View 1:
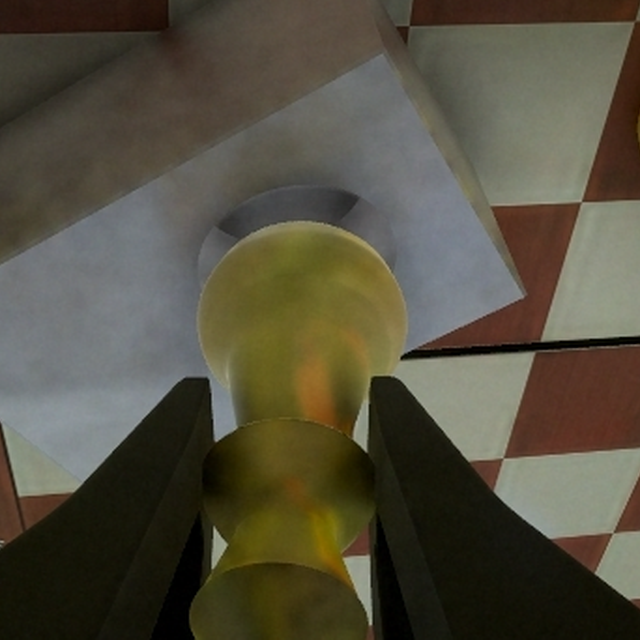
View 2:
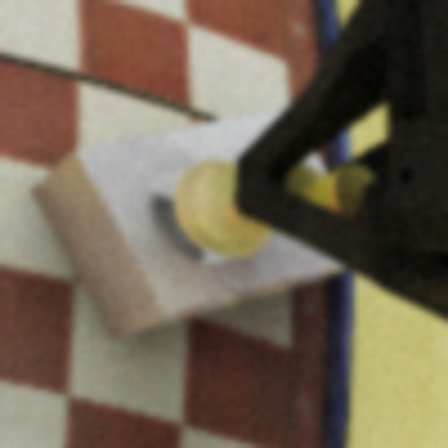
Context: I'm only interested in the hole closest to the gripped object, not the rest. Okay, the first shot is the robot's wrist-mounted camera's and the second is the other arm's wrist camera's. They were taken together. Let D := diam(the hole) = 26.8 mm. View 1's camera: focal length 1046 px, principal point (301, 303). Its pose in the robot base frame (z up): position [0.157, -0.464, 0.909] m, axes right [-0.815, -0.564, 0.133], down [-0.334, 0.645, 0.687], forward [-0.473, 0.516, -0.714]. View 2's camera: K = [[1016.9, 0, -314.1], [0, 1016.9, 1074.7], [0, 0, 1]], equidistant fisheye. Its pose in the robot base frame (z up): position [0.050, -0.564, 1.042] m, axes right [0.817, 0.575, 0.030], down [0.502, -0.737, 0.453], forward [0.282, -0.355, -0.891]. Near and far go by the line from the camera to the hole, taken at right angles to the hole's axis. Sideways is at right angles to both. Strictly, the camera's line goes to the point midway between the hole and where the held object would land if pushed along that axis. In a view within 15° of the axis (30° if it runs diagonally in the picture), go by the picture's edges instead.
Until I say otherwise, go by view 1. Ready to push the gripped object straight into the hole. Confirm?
No. Tilt the gripped object's tail end 9 deg right and 11 deg to the far side, pivoting on its leading end. Then guide it straight in.
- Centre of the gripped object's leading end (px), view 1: (303, 302)
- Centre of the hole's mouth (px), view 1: (297, 265)
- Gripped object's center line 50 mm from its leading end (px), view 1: (279, 618)
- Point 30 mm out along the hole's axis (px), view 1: (332, 440)
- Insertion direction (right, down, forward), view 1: [-0.13, -0.69, 0.71]
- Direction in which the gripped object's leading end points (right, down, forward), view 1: [0.05, -0.56, 0.83]
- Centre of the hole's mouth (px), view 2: (197, 216)
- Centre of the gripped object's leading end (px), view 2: (212, 209)
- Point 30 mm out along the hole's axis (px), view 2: (257, 182)
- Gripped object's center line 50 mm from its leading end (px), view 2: (358, 198)
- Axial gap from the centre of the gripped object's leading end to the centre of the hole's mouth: 8 mm
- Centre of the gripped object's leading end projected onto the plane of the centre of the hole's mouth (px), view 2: (198, 217)
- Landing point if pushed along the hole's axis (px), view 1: (296, 263)
